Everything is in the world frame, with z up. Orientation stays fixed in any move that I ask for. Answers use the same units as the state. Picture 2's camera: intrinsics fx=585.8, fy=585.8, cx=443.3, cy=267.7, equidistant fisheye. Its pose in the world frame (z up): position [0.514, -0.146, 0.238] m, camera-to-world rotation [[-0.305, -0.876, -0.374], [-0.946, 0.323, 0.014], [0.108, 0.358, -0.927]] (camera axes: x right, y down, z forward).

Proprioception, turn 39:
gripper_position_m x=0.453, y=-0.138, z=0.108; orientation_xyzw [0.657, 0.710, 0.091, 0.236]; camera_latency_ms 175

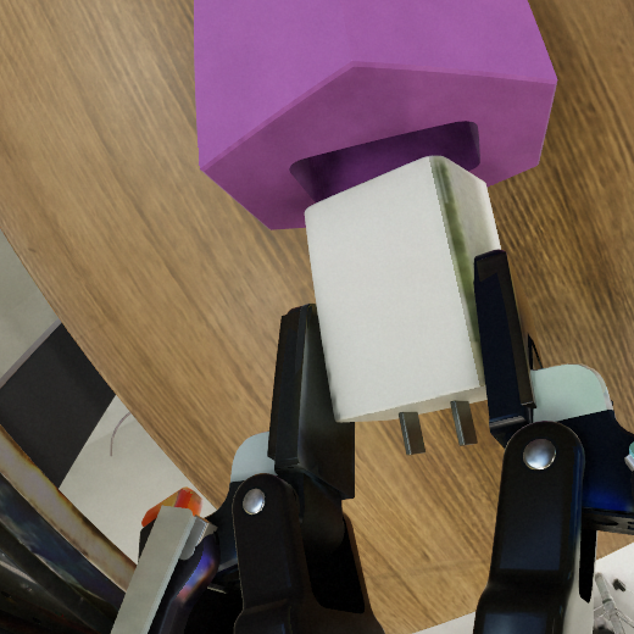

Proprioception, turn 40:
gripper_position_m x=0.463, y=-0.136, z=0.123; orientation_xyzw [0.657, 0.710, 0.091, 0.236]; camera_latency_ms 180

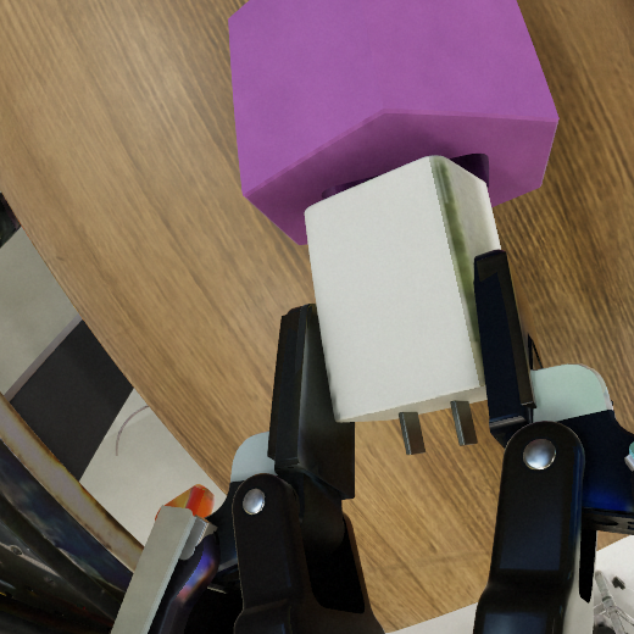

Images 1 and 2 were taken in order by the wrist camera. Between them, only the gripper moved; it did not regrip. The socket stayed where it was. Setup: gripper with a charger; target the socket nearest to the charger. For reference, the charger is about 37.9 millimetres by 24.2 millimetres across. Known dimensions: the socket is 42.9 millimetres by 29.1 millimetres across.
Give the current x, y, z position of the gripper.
x=0.463, y=-0.136, z=0.123
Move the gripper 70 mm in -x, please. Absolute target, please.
x=0.393, y=-0.136, z=0.123
